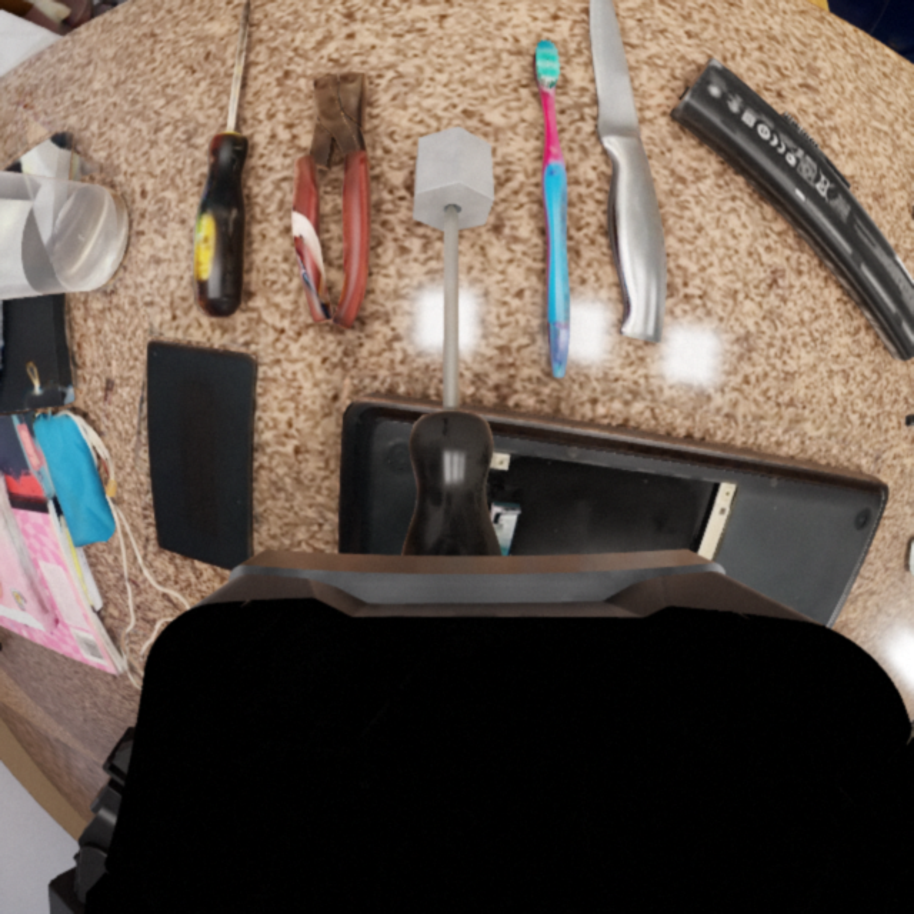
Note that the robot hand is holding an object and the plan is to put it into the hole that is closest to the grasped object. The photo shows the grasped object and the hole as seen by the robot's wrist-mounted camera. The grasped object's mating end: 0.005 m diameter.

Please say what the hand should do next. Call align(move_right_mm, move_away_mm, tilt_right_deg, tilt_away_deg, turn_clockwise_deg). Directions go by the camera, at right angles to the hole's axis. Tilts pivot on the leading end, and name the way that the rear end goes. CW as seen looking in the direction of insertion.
align(0.4, 3.4, 0, -2, 0)
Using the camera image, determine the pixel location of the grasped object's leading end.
[451, 205]
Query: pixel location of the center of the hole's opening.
[452, 209]
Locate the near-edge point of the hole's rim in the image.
[452, 203]
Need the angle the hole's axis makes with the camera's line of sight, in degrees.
52°
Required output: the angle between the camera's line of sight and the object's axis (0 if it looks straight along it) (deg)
53°
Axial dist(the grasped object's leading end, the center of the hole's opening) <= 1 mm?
yes
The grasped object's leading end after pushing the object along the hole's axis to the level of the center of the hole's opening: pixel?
[451, 203]
